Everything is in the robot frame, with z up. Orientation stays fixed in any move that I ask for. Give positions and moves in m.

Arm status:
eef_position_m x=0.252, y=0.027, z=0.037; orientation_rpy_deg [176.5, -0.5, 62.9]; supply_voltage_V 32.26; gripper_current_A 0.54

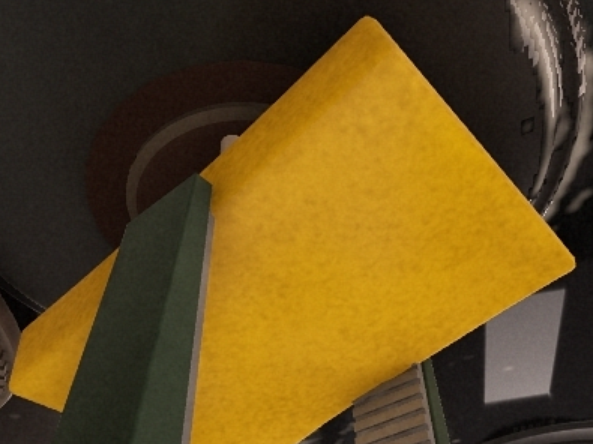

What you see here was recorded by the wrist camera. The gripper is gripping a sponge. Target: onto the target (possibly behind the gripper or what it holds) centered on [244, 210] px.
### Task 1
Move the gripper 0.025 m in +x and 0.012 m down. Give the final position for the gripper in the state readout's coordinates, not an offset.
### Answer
x=0.277, y=0.027, z=0.025
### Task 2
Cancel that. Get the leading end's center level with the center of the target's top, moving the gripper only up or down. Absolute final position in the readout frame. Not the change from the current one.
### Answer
x=0.252, y=0.027, z=0.017
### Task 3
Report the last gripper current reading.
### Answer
0.54 A
